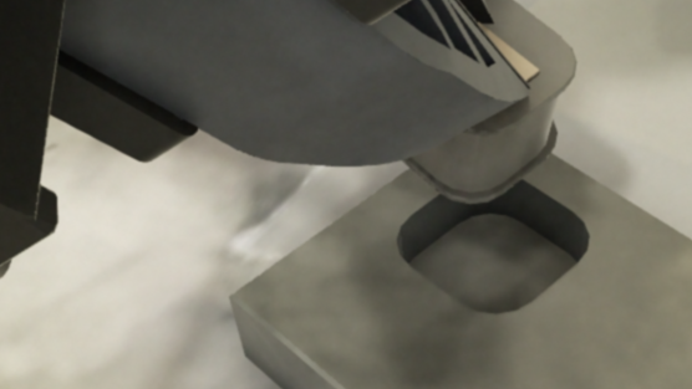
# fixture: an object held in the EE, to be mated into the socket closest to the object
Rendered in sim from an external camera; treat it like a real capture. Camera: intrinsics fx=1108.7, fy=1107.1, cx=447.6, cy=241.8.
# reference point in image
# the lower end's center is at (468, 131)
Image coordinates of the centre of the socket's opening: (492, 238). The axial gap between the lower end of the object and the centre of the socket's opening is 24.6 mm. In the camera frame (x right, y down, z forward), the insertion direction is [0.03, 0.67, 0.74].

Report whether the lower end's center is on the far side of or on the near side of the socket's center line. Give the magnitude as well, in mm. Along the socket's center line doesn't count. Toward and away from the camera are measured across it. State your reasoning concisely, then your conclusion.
Lower end at (468, 131), socket at (492, 238)
Gap along the axis ≈ 24.6 mm
Pushed straight in, it lands at (470, 226)
Its miss has a component of 12.3 px to the far side
Scale that way ≈ 3.82 px/mm
Offset = 12.3 / 3.82 = 3.2 mm
So: 3.2 mm to the far side
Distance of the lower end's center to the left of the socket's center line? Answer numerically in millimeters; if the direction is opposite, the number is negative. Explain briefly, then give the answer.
Lower end at (468, 131), socket at (492, 238)
Gap along the axis ≈ 24.6 mm
Pushed straight in, it lands at (470, 226)
Its miss has a component of 22.8 px left
Scale that way ≈ 5.2 px/mm
Offset = 22.8 / 5.2 = 4.4 mm
So: 4.4
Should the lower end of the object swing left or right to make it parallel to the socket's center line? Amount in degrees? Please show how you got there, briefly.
Lower end at (468, 131)
10 mm back along its center line: (474, 95)
If it were straight, that would be at (467, 88)
The difference has a component of 6.8 px right
At about 5.89 px/mm, that's 6.8 / 5.89 = 1.2 mm
Its rear end leans asin(1.2 / 10) = 7° that way, so its lower end points left
So: 7° right
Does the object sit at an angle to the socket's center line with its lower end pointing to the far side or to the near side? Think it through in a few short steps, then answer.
Lower end at (468, 131)
10 mm back along its center line: (474, 95)
If it were straight, that would be at (467, 88)
The difference has a component of 6.3 px to the near side
At about 3.83 px/mm, that's 6.3 / 3.83 = 1.6 mm
Its rear end leans asin(1.6 / 10) = 9° that way, so its lower end points to the far side
So: Far side
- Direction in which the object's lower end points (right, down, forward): [-0.09, 0.53, 0.84]
